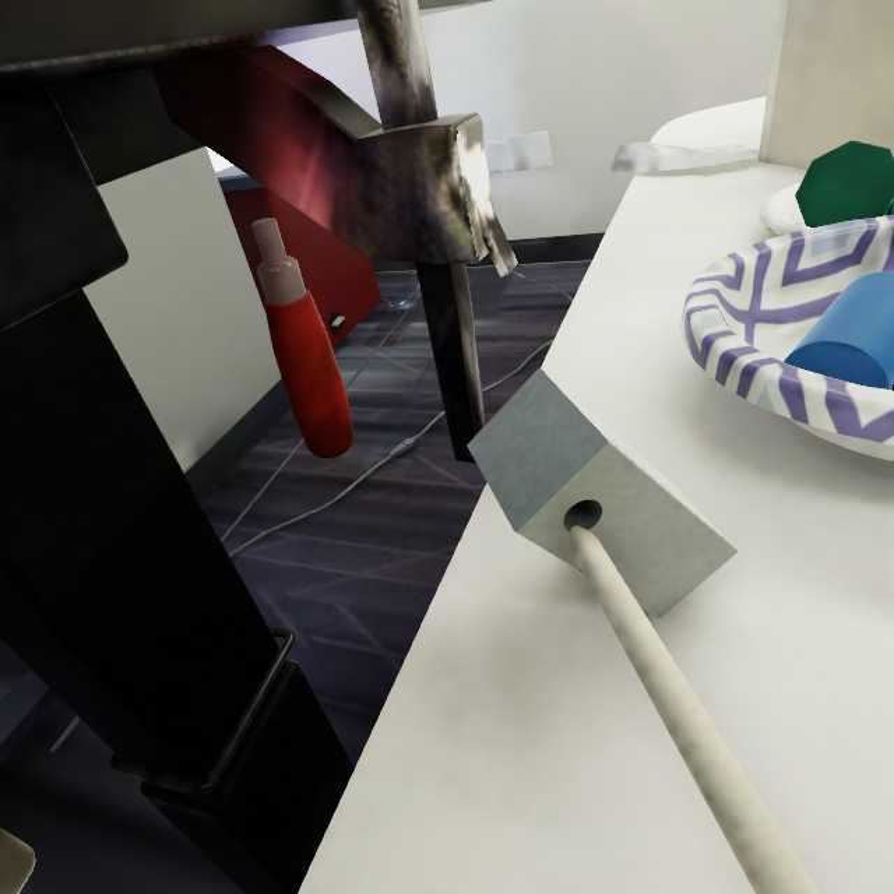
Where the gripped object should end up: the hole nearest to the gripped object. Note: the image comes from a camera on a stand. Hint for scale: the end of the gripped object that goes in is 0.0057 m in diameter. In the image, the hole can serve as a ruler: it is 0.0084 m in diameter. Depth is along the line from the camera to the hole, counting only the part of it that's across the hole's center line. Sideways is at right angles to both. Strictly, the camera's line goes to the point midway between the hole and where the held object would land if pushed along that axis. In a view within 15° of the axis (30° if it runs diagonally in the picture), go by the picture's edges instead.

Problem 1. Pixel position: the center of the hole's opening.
[583, 516]
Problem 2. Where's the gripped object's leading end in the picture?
[575, 529]
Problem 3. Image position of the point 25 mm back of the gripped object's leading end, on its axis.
[627, 619]
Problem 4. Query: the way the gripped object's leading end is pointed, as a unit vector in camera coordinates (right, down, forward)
[-0.15, -0.46, 0.87]
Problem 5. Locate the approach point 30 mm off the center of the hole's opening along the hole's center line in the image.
[668, 634]
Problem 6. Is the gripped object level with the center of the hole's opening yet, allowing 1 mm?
yes
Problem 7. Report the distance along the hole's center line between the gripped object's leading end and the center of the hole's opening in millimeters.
0.7 mm
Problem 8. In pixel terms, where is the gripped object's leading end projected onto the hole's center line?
[584, 518]
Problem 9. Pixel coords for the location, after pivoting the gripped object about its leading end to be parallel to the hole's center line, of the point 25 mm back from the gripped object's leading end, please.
[641, 626]
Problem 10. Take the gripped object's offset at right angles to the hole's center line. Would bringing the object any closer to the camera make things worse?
No
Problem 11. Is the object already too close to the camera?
No
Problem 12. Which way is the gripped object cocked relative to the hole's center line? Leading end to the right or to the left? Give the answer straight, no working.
right
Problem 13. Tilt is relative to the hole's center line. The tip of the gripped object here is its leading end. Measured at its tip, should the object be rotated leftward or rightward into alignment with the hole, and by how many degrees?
Leftward, 3°
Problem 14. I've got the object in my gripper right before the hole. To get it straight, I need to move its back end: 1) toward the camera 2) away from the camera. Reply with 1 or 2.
2
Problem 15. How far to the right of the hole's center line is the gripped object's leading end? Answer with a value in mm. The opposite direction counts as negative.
-2.7
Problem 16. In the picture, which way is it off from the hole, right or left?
left
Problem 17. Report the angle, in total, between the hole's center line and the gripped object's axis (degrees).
8
